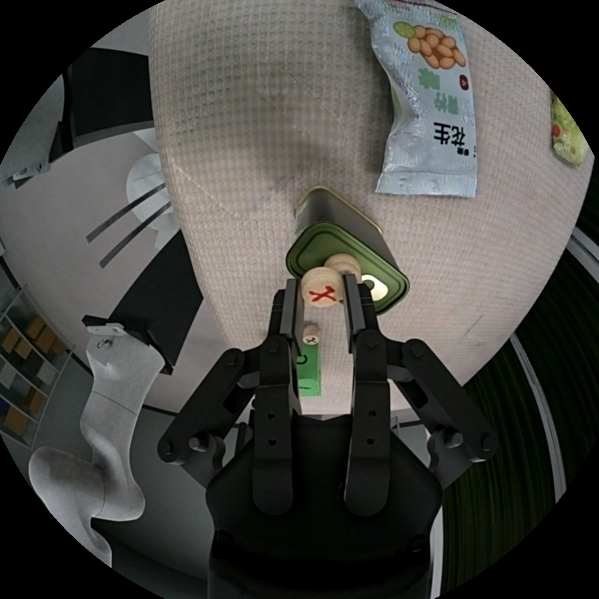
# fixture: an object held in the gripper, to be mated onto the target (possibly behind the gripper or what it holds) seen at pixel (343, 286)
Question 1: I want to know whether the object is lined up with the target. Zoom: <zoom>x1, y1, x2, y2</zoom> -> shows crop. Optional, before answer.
<zoom>220, 220, 380, 380</zoom>
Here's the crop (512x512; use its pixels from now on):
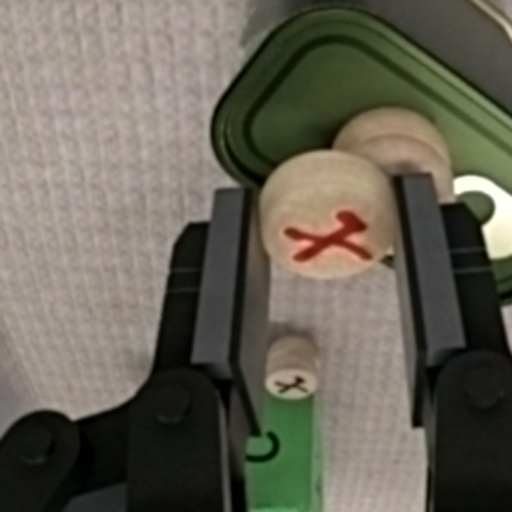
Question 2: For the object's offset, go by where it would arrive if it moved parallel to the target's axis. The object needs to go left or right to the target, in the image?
Right
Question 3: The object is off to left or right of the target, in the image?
Left
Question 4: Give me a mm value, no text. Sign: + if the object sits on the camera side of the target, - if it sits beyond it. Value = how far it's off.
7
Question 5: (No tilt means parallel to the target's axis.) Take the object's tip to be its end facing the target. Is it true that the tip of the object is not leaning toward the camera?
No
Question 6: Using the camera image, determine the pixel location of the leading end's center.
(326, 196)
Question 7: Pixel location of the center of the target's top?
(394, 212)
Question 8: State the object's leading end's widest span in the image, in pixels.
130
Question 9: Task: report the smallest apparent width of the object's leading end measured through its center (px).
94
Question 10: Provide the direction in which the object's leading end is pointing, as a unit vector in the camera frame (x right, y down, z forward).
[0.04, -0.75, 0.66]
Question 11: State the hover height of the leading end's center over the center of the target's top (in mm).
2
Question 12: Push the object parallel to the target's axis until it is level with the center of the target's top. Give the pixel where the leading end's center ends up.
(326, 190)
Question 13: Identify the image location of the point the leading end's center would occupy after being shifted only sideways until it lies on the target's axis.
(395, 218)
